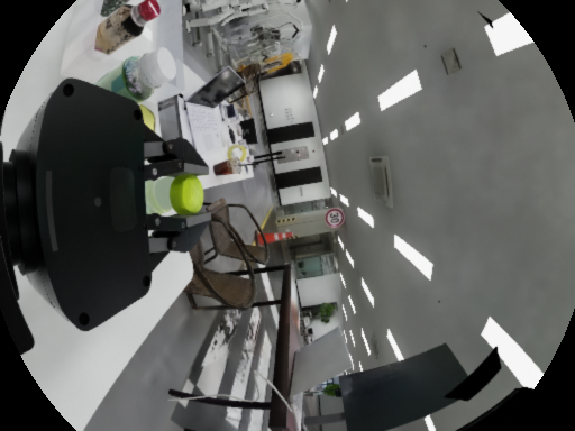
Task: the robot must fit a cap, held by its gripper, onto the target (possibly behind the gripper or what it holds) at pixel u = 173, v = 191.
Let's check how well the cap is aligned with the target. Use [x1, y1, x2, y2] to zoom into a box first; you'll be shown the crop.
[110, 120, 230, 240]
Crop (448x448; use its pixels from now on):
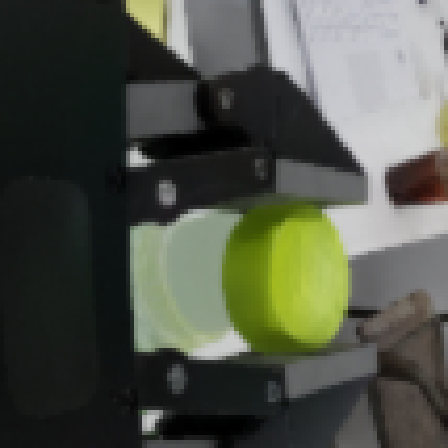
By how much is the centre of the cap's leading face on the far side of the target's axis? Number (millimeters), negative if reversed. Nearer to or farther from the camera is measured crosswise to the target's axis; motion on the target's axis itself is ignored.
-6
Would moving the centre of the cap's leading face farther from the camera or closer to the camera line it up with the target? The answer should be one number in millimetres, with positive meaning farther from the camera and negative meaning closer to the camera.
+6
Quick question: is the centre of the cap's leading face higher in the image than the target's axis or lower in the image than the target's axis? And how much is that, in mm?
lower, 5 mm
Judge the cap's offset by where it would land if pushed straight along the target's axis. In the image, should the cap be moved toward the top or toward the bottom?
Top
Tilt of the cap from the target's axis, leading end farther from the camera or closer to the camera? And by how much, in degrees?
farther, 7°
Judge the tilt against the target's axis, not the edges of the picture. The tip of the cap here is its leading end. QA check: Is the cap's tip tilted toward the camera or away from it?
The tip is tilted 7° away from the camera.
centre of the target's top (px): (236, 266)
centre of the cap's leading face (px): (269, 280)
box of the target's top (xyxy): [201, 208, 267, 325]
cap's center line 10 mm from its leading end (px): (307, 276)
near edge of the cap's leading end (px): (222, 292)
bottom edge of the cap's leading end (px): (280, 353)
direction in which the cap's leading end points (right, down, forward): [-0.99, 0.02, 0.16]
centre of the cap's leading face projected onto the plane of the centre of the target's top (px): (228, 291)
